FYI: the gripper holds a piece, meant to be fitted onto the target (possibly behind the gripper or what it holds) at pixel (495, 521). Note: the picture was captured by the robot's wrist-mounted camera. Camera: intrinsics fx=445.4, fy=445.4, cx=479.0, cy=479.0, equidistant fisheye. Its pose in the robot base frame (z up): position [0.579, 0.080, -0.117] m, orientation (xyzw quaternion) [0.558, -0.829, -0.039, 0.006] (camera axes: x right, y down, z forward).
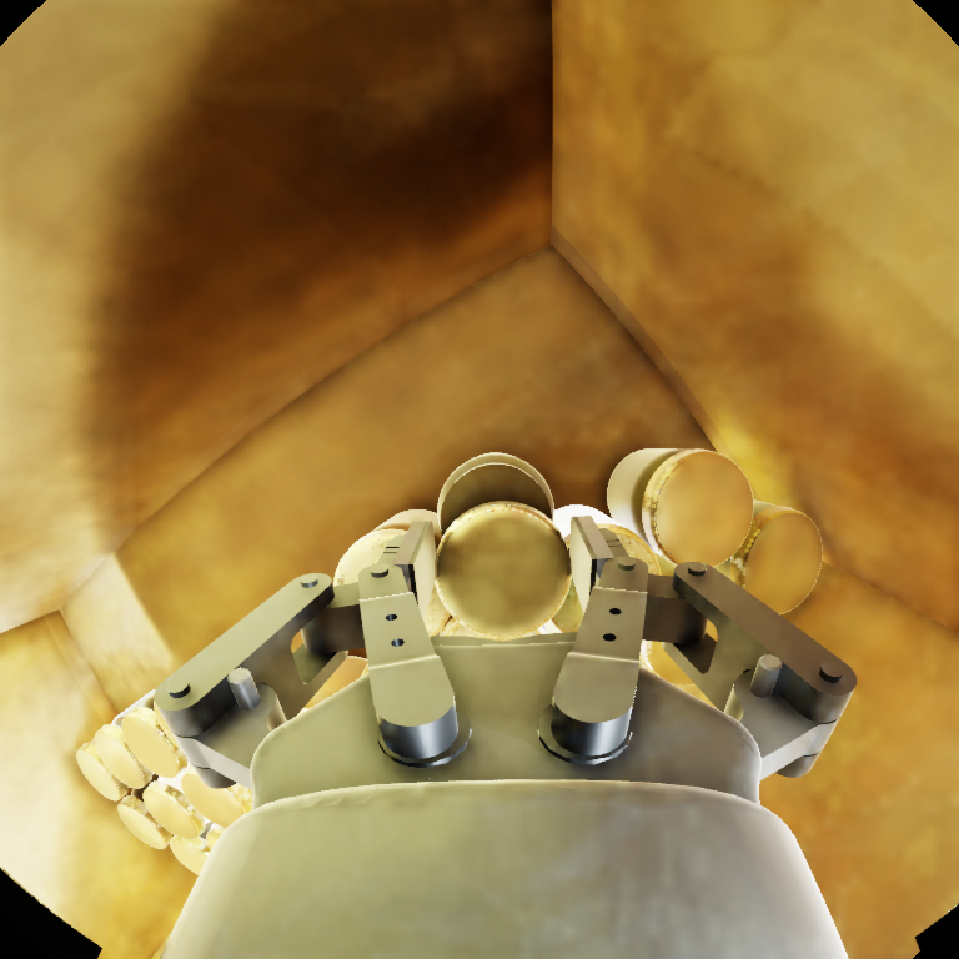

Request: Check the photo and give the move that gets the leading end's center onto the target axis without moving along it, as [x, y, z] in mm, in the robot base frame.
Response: [16.9, -4.0, 0.0]
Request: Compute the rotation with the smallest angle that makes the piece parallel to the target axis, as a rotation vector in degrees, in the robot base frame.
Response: [-1, -4, 0]
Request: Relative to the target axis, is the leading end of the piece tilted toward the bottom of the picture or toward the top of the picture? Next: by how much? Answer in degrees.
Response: down, 3°
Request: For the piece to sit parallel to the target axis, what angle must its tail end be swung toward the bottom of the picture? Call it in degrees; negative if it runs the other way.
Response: 3
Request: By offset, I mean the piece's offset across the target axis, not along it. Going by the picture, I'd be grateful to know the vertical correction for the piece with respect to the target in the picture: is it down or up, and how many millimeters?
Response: Up, 17.2 mm
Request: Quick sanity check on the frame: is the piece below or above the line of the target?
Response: Below
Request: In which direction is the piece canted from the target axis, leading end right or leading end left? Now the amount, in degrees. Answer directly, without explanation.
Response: right, 1°
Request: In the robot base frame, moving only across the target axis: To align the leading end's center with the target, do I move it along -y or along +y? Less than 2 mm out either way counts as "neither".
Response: -y
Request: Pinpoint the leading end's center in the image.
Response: (502, 568)
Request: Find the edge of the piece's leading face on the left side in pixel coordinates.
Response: (435, 567)
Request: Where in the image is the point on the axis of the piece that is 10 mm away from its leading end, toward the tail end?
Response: (503, 574)
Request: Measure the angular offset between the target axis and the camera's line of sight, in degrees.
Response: 9°
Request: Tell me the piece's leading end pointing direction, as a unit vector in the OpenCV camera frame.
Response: [0.05, -0.01, 1.00]
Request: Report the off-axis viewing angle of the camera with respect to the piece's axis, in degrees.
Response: 12°
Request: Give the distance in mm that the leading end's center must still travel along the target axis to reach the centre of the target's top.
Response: Unclear when looking along the axis: roughly 0 to 18 mm. A look from the side would settle it.
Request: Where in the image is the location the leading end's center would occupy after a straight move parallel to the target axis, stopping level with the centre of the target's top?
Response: (502, 564)
